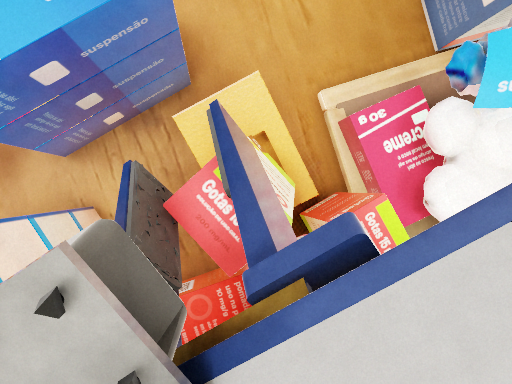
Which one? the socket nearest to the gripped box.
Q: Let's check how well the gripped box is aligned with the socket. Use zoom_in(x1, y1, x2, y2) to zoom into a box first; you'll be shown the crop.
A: zoom_in(170, 120, 350, 300)
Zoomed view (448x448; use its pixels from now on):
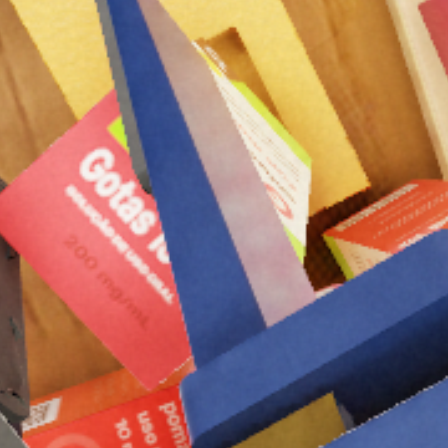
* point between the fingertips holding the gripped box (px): [49, 90]

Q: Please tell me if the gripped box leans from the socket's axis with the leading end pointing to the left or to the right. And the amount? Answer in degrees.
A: 6° right

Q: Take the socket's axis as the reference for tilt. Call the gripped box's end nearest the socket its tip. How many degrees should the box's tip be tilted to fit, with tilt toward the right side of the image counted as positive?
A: -6°

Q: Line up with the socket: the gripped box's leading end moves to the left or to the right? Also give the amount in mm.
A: 0.8 mm right
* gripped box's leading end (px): [206, 143]
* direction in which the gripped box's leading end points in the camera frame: [0.11, -0.20, 0.97]

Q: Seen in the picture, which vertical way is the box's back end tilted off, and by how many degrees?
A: Up, 5°

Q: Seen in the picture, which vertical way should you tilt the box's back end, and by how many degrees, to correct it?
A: Down, 5°
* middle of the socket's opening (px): [209, 131]

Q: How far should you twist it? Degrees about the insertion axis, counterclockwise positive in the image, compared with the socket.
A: -16

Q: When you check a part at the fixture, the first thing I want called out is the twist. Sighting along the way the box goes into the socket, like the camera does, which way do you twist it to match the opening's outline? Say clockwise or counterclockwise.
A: clockwise
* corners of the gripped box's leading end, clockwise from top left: [101, 127], [201, 35], [312, 159], [210, 247]

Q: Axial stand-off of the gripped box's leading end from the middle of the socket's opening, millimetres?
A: Unclear from nearly end-on: probably 0 to 25 mm. A side view would help.
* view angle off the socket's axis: 14°
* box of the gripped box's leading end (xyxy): [101, 35, 312, 247]
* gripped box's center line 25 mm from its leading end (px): [192, 163]
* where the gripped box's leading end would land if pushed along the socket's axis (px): [206, 137]
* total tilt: 8°
